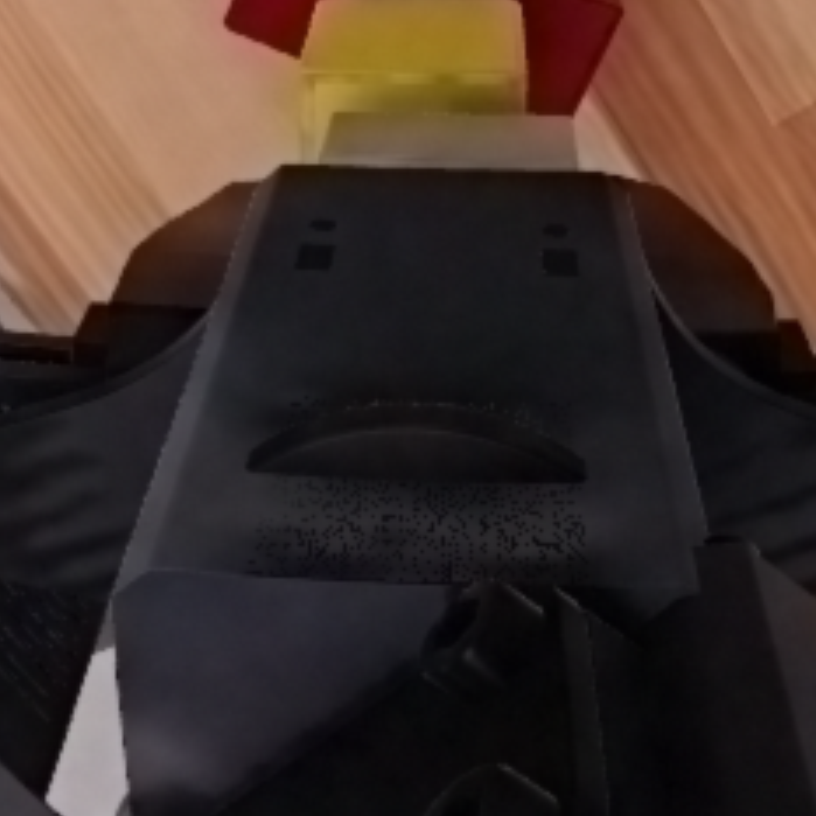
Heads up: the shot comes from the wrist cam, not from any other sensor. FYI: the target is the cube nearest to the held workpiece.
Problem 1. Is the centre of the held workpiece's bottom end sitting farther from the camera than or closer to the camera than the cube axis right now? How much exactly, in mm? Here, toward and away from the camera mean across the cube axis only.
3.1 mm farther

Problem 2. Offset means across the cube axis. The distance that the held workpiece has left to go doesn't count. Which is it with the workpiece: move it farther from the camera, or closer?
Move it closer to the camera, 3.1 mm.

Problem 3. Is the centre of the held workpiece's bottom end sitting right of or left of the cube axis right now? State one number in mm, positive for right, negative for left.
5.2

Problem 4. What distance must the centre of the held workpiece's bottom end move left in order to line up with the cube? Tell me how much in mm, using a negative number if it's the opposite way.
5.2

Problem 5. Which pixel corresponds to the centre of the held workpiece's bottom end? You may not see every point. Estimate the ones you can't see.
(449, 219)

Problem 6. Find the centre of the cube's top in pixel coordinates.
(409, 182)

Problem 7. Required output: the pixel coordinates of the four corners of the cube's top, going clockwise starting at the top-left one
(298, 72), (524, 78), (515, 285), (301, 278)

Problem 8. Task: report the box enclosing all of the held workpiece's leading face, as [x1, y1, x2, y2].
[330, 108, 572, 320]

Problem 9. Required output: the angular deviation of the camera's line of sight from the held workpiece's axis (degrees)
27

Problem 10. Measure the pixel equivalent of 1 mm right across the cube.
7.9

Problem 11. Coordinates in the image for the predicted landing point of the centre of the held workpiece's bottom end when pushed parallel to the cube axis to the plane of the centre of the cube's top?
(449, 207)

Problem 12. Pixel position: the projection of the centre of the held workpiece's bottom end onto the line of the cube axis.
(408, 194)
